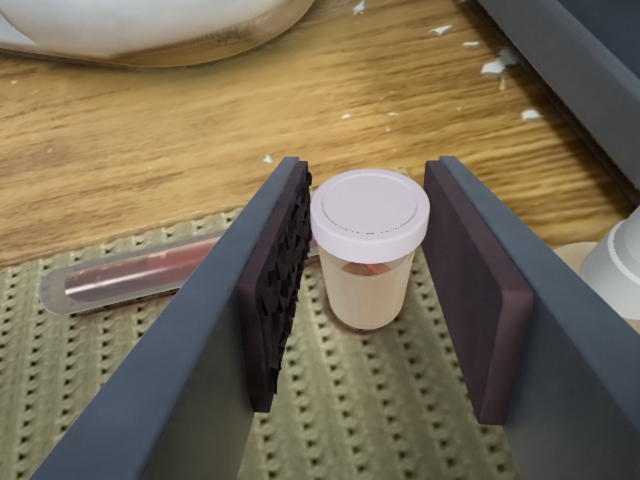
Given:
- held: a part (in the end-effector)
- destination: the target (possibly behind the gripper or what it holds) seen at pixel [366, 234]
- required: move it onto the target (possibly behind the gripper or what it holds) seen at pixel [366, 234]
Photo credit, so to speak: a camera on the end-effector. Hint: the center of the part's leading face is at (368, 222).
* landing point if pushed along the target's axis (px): (368, 234)

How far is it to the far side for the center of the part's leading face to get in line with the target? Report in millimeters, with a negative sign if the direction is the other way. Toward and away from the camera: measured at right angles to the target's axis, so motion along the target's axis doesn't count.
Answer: -0.2
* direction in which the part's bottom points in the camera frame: [0.06, 0.72, 0.69]
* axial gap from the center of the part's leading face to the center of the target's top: 4.4 mm

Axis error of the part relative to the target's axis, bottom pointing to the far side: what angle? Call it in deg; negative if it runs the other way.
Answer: -14

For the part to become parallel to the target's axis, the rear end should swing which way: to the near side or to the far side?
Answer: near side
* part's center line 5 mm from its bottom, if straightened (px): (368, 208)
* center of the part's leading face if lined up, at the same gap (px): (366, 223)
